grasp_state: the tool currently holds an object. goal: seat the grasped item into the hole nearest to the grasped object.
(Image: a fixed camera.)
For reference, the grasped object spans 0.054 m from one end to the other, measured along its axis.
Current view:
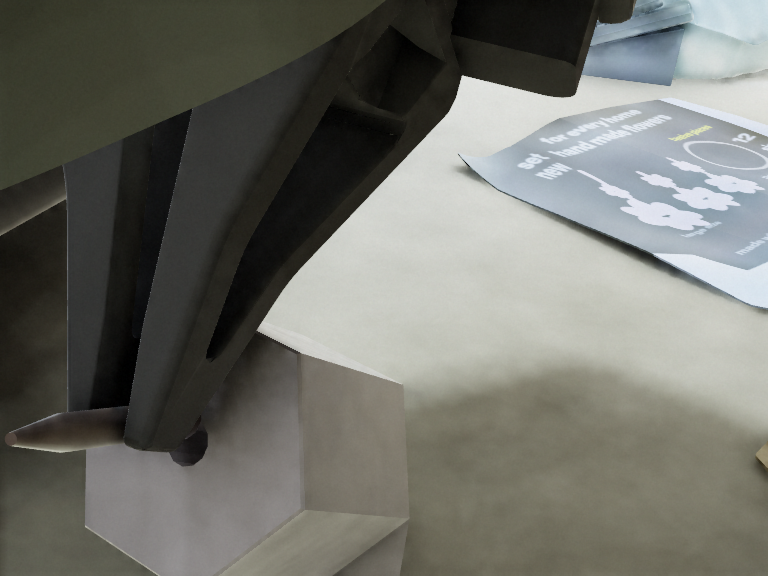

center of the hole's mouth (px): (187, 442)
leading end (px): (184, 417)
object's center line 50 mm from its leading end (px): (28, 436)
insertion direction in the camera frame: [0.44, 0.20, 0.88]
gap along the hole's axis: 3.3 mm
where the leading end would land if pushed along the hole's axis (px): (195, 419)
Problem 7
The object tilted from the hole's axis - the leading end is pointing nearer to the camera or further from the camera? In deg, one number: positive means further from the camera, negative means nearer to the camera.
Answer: 15
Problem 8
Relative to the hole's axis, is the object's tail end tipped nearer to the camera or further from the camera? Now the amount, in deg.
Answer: nearer, 15°
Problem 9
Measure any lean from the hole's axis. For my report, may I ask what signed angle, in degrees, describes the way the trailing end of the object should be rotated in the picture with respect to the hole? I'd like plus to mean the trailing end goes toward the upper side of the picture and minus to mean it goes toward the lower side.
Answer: +7°
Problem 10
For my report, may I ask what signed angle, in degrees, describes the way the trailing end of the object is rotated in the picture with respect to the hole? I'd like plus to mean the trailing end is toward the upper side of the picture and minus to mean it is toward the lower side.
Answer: -7°
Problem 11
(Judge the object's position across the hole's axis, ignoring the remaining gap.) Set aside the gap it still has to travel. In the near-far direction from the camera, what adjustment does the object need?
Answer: Move it farther from the camera.
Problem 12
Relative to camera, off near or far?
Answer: Near
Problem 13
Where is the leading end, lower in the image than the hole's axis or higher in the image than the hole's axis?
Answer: higher
